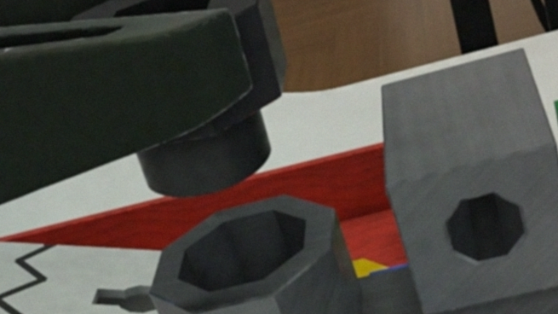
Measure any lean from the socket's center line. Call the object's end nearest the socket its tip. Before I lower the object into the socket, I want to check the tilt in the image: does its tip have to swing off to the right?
Yes
